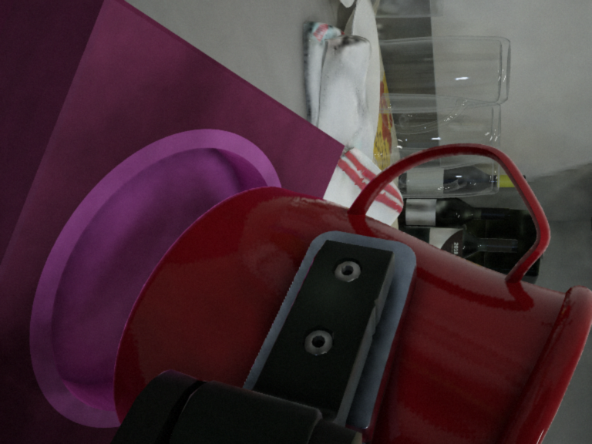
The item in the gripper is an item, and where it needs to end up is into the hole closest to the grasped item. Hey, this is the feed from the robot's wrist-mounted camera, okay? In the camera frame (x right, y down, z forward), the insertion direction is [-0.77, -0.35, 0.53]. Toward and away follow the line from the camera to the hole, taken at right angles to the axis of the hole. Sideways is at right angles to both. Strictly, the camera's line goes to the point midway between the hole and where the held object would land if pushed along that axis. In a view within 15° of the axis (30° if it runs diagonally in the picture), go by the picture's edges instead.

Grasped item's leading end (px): (223, 313)
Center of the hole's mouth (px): (182, 283)
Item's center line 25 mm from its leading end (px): (293, 357)
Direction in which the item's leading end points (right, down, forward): [-0.79, -0.37, 0.48]

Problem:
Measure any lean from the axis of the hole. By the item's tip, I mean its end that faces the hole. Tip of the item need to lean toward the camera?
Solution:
No

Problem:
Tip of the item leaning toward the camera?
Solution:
Yes

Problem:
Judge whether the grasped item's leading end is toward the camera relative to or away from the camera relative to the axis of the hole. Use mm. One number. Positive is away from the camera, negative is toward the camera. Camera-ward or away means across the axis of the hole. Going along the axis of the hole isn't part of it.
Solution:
1.8

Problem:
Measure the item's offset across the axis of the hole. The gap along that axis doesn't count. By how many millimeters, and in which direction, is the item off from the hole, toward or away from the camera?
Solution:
1.8 mm away from the camera
